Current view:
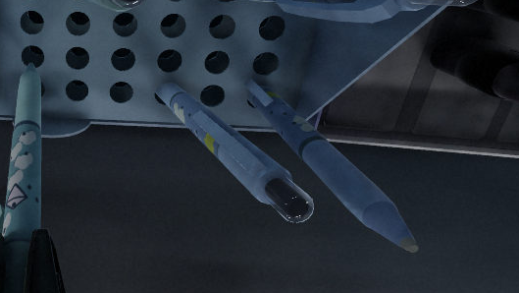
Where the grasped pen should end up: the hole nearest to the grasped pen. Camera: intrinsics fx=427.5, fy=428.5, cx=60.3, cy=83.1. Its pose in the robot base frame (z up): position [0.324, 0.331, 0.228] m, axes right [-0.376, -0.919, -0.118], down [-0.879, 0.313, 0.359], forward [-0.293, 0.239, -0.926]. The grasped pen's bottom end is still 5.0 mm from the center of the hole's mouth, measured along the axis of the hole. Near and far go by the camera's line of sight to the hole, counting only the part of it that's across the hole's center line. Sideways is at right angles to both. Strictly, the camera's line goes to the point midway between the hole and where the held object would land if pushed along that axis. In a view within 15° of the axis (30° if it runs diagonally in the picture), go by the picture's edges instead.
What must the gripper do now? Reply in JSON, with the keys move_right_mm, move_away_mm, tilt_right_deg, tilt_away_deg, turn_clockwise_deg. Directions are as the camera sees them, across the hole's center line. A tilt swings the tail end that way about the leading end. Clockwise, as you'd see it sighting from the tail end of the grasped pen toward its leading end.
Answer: {"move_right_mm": -1.2, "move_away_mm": -1.8, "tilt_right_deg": -13, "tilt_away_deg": -7, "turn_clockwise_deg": 0}

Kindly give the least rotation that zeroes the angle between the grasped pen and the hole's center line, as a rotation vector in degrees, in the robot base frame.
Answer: [-3, 14, 0]

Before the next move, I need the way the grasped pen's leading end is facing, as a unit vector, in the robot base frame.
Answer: [0.25, 0.05, -0.97]

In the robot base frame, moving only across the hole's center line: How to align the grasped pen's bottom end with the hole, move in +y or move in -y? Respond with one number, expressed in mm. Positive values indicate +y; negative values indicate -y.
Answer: -0.7

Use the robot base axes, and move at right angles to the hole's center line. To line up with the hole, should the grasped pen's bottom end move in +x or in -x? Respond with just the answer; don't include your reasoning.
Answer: +x

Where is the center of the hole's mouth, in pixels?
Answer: x=32, y=56

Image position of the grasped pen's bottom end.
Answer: x=31, y=64

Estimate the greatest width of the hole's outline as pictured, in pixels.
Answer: 24 px

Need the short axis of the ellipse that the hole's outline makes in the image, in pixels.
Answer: 22 px

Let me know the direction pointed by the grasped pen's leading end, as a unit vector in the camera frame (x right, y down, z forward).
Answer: [-0.03, -0.55, 0.84]

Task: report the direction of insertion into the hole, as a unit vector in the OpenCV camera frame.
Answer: [0.12, -0.36, 0.93]

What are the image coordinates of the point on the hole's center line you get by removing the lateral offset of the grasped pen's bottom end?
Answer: x=30, y=60

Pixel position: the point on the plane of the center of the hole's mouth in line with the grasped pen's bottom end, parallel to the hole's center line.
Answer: x=33, y=61
